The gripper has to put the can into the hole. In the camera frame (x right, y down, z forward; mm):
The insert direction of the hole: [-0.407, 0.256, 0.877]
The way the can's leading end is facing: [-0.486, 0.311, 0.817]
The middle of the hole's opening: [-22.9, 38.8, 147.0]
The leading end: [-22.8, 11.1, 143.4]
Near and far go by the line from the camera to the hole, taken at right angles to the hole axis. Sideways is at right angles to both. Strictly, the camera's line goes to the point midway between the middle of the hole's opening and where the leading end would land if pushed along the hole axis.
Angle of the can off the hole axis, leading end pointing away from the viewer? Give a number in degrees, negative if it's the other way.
-6
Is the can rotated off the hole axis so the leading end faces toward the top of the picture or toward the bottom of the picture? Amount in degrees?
down, 2 degrees
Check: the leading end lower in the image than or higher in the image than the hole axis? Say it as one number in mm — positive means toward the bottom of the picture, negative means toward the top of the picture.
-25.2
